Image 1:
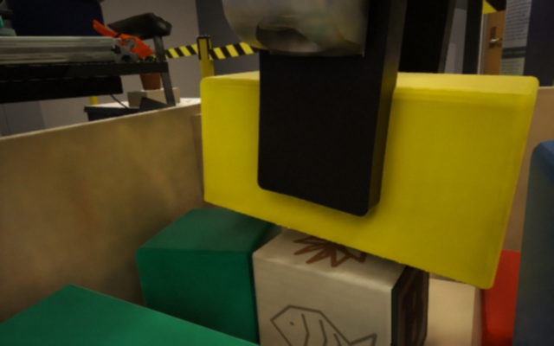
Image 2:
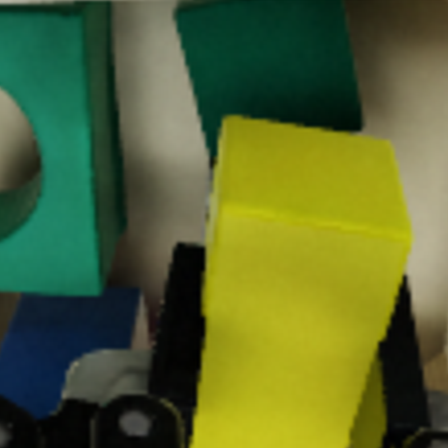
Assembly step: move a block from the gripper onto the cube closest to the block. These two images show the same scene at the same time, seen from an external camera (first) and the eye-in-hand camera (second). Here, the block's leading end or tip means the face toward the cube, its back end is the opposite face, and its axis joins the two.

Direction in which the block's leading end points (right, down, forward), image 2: [0.03, -0.54, 0.84]
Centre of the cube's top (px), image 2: x=279, y=247
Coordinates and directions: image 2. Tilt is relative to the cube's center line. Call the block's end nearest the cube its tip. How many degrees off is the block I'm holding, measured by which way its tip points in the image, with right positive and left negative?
2°
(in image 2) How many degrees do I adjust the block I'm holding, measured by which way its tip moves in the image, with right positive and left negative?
-2°
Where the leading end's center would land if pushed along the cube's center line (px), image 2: x=280, y=249
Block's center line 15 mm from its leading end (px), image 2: x=278, y=319
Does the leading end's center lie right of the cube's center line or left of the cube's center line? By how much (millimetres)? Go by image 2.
0.2 mm right
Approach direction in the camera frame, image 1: [0.07, 0.96, 0.27]
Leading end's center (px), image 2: x=280, y=267
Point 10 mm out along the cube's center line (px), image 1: x=344, y=196
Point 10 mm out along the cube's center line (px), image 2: x=279, y=275
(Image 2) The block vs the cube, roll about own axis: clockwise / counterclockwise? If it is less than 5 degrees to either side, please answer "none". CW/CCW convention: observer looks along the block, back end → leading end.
none
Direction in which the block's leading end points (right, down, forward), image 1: [0.00, 0.95, 0.33]
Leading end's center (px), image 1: x=346, y=210
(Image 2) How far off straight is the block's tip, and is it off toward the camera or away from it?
5°, toward the camera
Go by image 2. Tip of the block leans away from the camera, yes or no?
No
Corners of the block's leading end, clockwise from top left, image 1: x=201, y=201, x=273, y=169, x=508, y=221, x=491, y=293
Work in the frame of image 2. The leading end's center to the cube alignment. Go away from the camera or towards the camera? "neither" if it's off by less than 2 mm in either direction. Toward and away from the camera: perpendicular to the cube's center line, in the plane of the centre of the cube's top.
neither
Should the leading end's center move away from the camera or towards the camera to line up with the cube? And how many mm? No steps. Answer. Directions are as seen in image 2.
0.3 mm towards
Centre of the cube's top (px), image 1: x=345, y=238
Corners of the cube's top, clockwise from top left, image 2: x=207, y=164, x=374, y=186, x=344, y=322, x=191, y=304
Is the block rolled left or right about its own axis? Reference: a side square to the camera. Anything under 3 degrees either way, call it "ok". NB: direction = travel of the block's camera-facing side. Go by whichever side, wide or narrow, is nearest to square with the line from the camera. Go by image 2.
Right
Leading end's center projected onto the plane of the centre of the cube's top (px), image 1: x=346, y=238
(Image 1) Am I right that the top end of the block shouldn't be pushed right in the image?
Yes
